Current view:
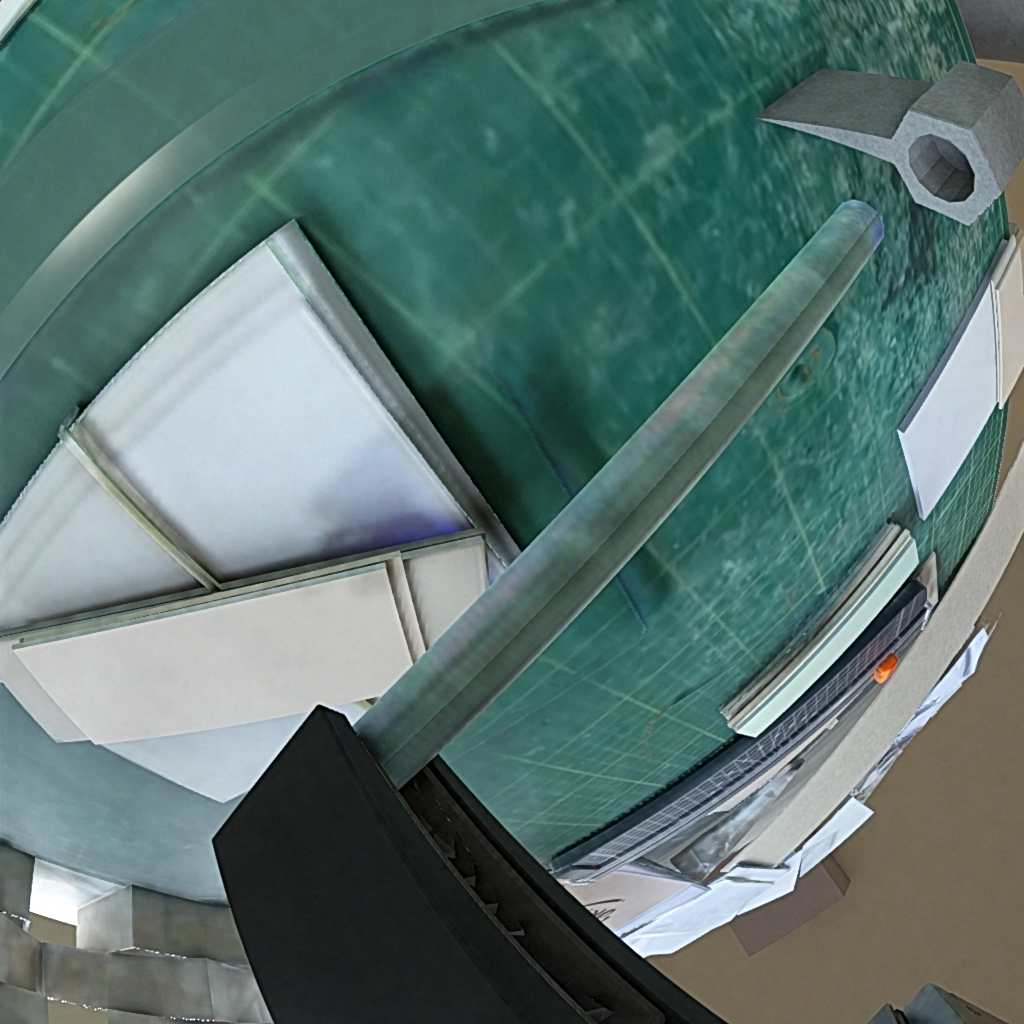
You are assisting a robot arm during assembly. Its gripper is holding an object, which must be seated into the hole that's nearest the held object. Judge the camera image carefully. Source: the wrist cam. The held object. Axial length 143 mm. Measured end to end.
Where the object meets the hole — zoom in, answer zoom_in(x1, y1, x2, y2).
zoom_in(734, 70, 1024, 360)
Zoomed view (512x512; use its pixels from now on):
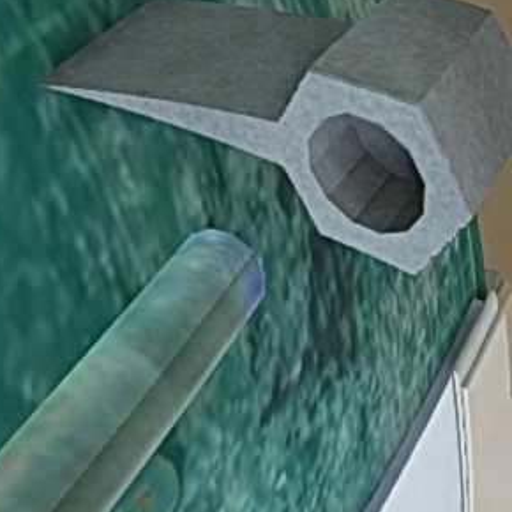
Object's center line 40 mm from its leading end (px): [48, 489]
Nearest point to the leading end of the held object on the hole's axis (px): [276, 280]
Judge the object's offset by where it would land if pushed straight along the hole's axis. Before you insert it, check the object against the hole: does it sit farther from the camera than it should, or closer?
Farther
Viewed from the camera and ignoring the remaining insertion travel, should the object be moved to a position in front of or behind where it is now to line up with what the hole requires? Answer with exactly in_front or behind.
in_front
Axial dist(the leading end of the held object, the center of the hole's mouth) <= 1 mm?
No
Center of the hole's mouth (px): [365, 174]
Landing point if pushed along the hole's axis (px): [321, 163]
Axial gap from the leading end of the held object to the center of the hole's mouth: 25.0 mm
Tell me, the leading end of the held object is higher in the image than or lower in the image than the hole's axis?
Higher
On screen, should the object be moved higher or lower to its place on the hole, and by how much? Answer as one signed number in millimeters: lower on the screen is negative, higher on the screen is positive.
-4.4 mm
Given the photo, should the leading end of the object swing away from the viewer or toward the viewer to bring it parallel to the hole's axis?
Toward
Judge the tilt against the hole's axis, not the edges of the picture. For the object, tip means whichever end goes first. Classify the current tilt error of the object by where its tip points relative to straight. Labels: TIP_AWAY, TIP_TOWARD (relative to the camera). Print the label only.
TIP_AWAY
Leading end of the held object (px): [227, 265]
